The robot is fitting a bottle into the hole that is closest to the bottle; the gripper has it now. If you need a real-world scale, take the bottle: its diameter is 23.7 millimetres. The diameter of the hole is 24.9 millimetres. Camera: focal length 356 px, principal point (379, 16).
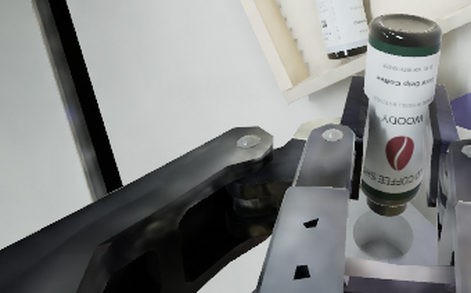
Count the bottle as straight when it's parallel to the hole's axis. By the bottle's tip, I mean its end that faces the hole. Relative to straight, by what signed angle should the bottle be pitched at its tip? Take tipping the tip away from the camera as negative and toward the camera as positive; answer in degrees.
+2°

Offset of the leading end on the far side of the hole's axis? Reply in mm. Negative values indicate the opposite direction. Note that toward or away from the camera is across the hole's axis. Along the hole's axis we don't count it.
-6.4
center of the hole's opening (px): (383, 232)
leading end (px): (387, 199)
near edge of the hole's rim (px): (380, 260)
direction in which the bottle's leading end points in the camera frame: [-0.08, 0.95, 0.29]
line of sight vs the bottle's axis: 46 deg
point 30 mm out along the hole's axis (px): (390, 170)
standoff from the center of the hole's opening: 22.2 mm
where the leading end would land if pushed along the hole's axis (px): (381, 246)
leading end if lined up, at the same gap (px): (388, 187)
